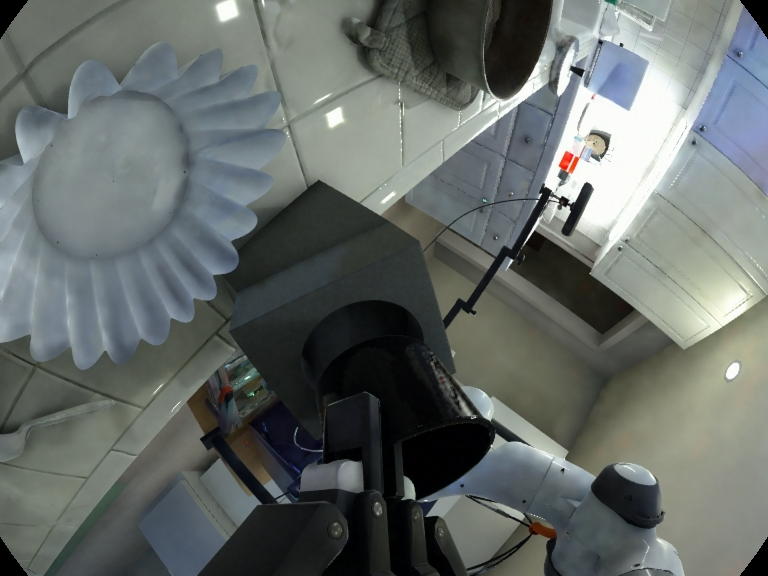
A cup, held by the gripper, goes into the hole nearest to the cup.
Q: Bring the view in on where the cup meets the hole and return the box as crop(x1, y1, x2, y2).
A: crop(210, 250, 490, 530)
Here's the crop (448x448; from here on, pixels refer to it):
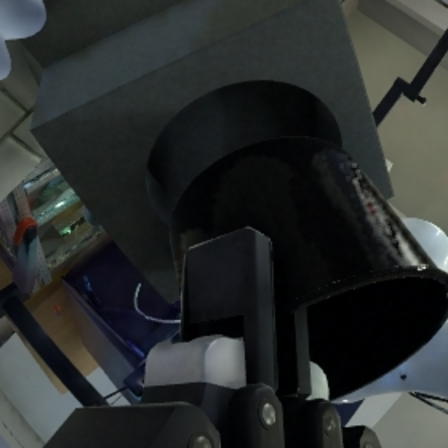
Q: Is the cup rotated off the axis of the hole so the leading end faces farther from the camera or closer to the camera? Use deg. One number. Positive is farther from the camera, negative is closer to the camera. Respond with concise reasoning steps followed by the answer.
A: If it were straight, the cup would be seen about 45° from end-on
It's seen about 50° from end-on
Its tail end leans 50 - 45 = 5° farther from the camera, so its leading end points closer to the camera
Answer: -5
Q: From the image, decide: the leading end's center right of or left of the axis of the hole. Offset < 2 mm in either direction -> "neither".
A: neither
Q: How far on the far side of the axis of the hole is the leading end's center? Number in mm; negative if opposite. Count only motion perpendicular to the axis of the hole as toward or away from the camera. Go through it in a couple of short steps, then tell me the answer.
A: Leading end at [267, 211], hole at [248, 172]
Gap along the axis ≈ 14.6 mm
Pushed straight in, it lands at [255, 186]
Its miss has a component of 16.3 px farther from the camera
Scale that way ≈ 2.05 px/mm
Offset = 16.3 / 2.05 = 8.0 mm
Answer: 8.0
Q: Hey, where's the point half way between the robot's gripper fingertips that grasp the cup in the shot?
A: [244, 254]
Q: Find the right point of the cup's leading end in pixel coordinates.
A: [355, 171]
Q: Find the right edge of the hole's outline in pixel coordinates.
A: [339, 130]
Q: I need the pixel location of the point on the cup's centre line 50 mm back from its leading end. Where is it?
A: [321, 328]
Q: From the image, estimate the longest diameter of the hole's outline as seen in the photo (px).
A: 202 px
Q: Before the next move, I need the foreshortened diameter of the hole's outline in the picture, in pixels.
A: 157 px
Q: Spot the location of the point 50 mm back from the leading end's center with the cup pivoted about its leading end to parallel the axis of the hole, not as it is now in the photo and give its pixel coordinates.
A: [319, 321]
